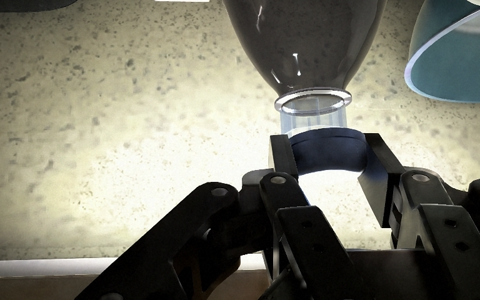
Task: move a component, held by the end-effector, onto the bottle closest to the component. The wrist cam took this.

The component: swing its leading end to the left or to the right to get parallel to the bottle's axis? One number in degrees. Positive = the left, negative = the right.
-1.5
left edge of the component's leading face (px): (284, 144)
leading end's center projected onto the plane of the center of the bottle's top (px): (323, 133)
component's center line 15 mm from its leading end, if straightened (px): (326, 177)
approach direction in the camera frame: [-0.02, -0.97, 0.23]

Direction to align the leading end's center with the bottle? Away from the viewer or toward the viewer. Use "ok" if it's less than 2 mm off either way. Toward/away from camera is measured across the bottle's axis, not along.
ok
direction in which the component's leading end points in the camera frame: [-0.03, -0.95, 0.30]

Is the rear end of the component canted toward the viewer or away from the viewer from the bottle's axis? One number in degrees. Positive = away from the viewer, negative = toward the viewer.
-4.1

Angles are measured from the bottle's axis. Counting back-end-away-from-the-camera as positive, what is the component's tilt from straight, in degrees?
-4.1 degrees
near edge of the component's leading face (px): (323, 127)
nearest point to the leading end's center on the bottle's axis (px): (315, 141)
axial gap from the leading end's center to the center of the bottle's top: 0.31 cm
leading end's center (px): (324, 141)
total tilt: 4.4 degrees
